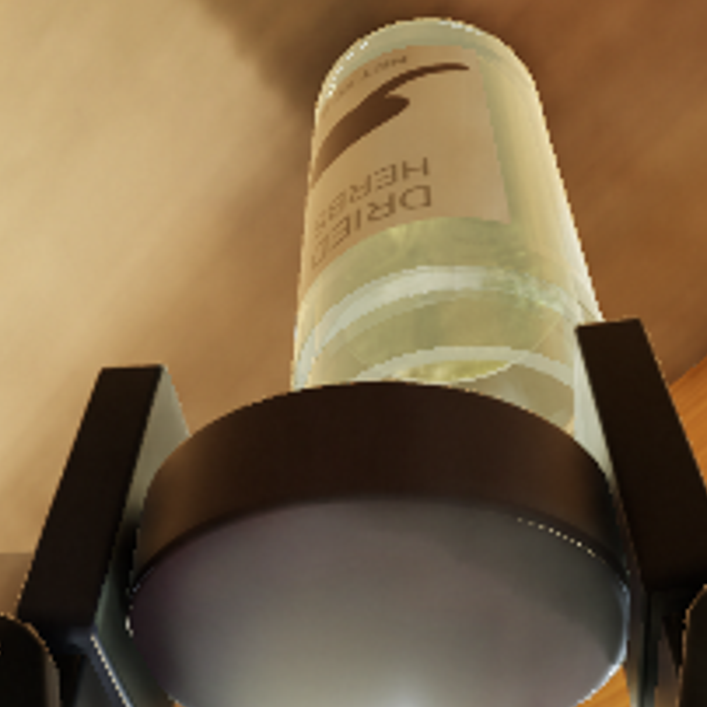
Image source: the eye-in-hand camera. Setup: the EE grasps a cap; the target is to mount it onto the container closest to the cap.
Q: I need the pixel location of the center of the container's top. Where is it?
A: [461, 463]

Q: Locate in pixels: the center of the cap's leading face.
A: [380, 547]

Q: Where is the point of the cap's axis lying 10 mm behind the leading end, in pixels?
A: [382, 635]

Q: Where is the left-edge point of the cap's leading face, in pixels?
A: [147, 551]

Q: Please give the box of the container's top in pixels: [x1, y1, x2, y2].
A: [301, 346, 620, 556]

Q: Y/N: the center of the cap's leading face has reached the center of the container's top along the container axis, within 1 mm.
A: No

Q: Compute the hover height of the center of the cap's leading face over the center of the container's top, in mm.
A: 24.7

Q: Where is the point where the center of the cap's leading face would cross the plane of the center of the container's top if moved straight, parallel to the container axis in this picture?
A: [375, 369]

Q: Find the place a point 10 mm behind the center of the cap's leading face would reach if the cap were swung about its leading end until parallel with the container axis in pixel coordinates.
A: [383, 636]

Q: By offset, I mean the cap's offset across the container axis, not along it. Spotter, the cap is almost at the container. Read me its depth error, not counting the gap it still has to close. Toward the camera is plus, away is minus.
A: +16.7 mm

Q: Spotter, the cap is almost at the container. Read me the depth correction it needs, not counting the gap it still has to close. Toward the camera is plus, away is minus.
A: -16.7 mm
